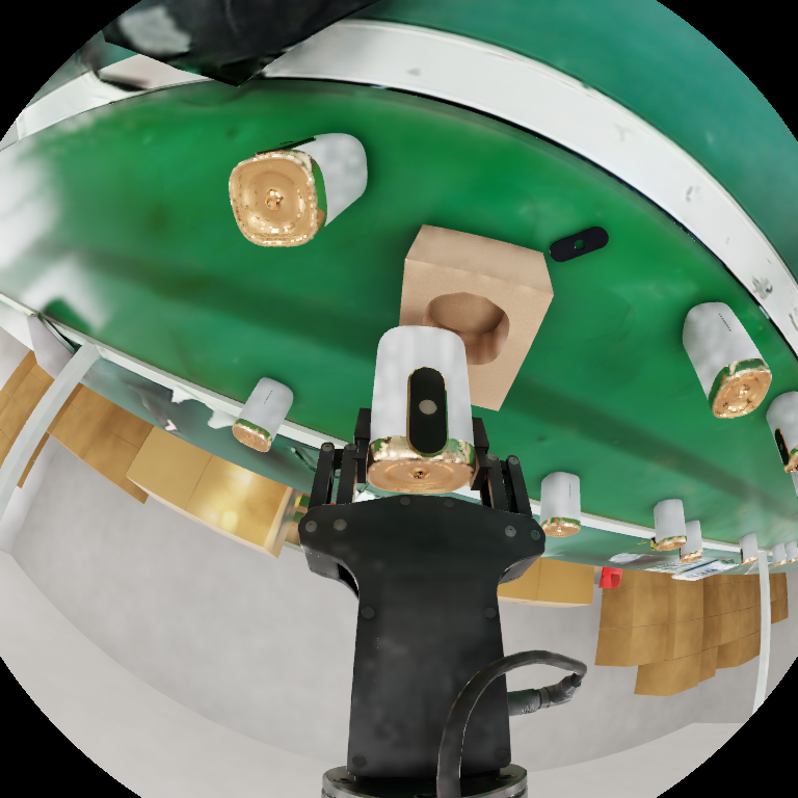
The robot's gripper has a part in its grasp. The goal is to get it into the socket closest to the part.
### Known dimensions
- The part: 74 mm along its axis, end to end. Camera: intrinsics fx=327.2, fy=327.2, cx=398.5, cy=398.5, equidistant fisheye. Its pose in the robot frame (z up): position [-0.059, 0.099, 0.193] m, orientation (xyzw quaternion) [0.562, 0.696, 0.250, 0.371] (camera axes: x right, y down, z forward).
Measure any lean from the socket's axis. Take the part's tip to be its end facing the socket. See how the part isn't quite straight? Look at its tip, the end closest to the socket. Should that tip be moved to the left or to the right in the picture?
Right
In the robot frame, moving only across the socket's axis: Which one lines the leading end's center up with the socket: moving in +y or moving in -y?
+y
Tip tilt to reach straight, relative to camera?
5° away from the camera.
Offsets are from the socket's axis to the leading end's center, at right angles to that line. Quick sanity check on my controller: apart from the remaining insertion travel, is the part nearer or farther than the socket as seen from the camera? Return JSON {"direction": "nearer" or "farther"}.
{"direction": "farther"}
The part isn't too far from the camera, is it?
Yes, it is.
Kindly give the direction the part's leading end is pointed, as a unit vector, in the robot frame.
[-0.08, -0.20, -0.98]
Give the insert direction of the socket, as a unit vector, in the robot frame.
[0.00, 0.00, -1.00]
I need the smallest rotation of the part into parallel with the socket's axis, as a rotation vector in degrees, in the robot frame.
[12, -4, 0]
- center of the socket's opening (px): (464, 332)
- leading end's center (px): (420, 354)
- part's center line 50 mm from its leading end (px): (419, 432)
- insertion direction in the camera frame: [0.23, -0.76, 0.60]
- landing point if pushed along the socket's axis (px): (426, 333)
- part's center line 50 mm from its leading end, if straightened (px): (399, 425)
